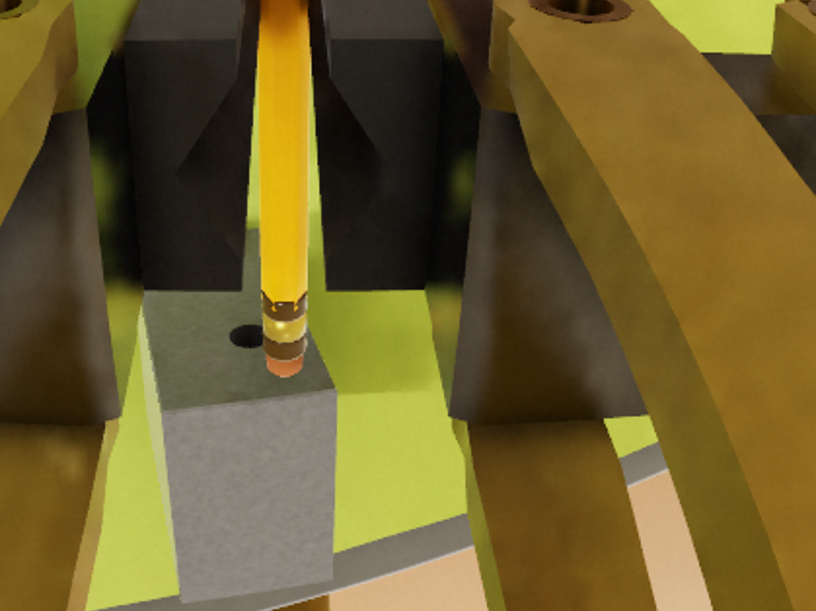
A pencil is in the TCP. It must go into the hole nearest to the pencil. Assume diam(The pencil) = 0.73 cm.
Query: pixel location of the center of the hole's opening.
[250, 336]
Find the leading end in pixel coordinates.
[284, 369]
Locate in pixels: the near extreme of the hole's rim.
[250, 348]
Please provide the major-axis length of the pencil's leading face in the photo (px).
36
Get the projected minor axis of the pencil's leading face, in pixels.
24
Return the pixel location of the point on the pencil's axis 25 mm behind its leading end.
[284, 253]
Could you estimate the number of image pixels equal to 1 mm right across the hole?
5.2
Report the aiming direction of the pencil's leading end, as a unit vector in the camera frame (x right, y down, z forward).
[-0.01, 0.87, 0.50]
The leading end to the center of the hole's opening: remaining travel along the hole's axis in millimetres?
7 mm
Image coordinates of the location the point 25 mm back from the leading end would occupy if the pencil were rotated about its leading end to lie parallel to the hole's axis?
[283, 241]
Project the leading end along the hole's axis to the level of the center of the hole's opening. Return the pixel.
[285, 403]
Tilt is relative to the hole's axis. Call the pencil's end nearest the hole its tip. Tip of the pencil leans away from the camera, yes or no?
Yes
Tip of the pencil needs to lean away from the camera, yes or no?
No
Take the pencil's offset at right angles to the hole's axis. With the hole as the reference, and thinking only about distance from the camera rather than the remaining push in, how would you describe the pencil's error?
Closer to the camera than the target
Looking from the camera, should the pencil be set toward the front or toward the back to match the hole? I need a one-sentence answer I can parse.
It should be set toward the back.
